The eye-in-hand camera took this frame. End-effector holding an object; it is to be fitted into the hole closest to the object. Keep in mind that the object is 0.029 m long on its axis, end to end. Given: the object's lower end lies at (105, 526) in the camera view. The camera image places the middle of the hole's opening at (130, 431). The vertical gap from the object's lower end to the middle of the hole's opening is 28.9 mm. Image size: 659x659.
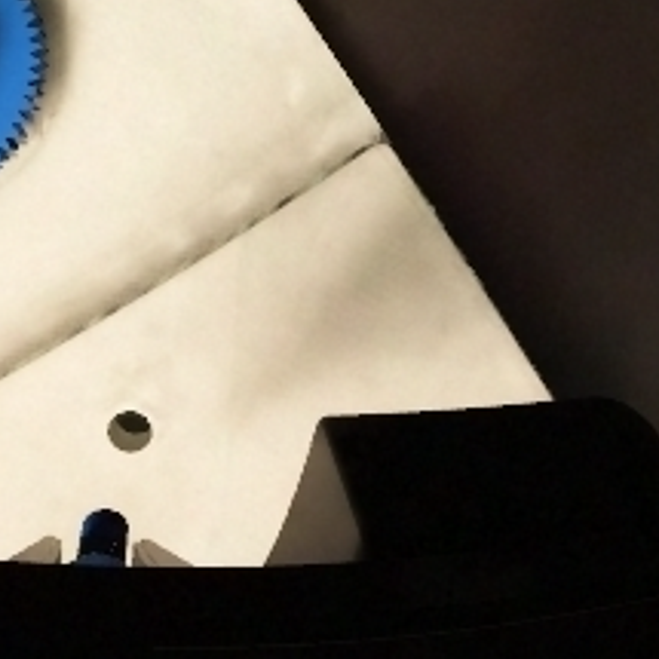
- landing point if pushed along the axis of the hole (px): (120, 477)
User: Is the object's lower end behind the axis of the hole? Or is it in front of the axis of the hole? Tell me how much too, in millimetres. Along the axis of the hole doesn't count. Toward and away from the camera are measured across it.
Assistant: behind, 10.2 mm
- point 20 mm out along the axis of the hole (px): (120, 460)
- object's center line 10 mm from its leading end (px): (101, 554)
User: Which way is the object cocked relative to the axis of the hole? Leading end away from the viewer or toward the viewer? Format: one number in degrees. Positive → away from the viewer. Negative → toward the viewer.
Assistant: -6
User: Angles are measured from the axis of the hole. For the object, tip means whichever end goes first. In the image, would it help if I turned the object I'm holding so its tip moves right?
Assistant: Yes
